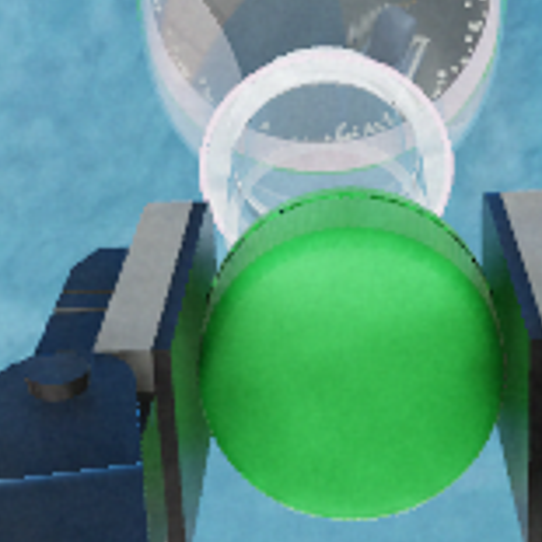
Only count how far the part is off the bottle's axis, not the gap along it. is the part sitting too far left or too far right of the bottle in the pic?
too far right

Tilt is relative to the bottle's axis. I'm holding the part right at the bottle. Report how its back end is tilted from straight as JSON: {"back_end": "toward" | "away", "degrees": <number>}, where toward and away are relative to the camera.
{"back_end": "toward", "degrees": 13.4}

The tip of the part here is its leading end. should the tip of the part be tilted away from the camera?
no

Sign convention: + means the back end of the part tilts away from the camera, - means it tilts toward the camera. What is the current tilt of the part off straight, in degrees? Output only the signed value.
-13.4
